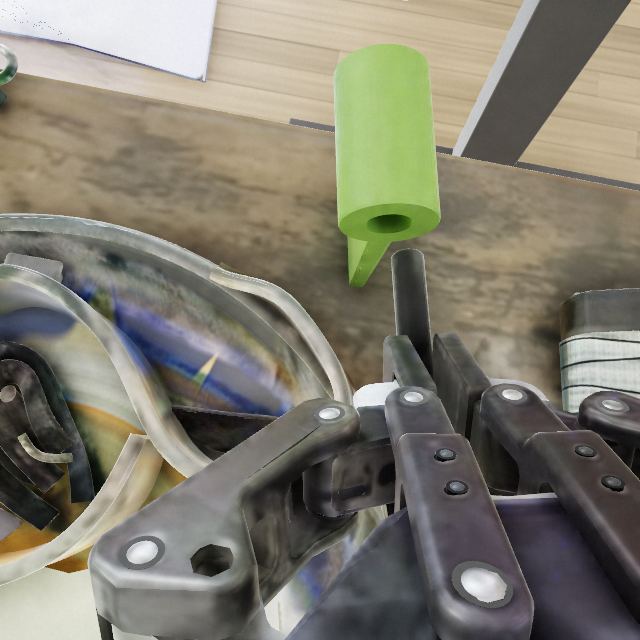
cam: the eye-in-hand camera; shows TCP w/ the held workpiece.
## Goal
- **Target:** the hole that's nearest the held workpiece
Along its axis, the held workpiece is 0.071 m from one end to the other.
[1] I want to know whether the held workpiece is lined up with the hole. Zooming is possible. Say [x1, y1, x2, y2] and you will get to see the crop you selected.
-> [310, 130, 540, 360]
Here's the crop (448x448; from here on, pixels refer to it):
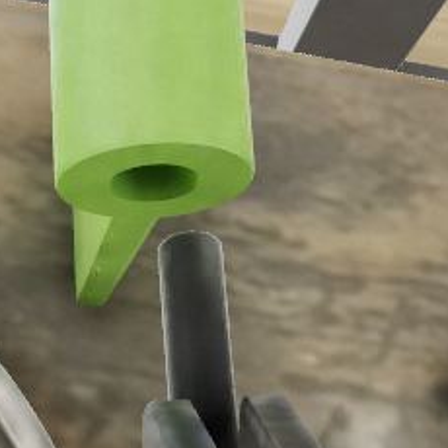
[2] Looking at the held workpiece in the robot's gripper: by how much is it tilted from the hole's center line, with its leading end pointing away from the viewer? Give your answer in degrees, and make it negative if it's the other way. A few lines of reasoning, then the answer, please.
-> If it were straight, the held workpiece would be seen about 71° from end-on
It's seen about 69° from end-on
Its tail end leans 71 - 69 = 2° toward the viewer, so its leading end points away from the viewer
Answer: 2
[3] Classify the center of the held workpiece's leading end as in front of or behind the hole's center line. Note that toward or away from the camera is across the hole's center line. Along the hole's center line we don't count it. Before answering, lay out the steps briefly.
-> Leading end at (188, 239), hole at (153, 183)
Gap along the axis ≈ 8.8 mm
Pushed straight in, it lands at (185, 187)
Its miss has a component of 6.1 px away from the viewer
Scale that way ≈ 2.38 px/mm
Offset = 6.1 / 2.38 = 2.6 mm
Answer: Behind
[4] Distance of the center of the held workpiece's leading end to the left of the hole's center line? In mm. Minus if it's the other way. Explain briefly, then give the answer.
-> Leading end at (188, 239), hole at (153, 183)
Gap along the axis ≈ 8.8 mm
Pushed straight in, it lands at (185, 187)
Its miss has a component of 31.7 px to the right
Scale that way ≈ 6.35 px/mm
Offset = 31.7 / 6.35 = 5.0 mm
Answer: -5.0
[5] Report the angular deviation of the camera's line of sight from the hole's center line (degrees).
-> 68
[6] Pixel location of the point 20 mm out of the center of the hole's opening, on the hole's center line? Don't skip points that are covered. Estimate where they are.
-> (160, 305)
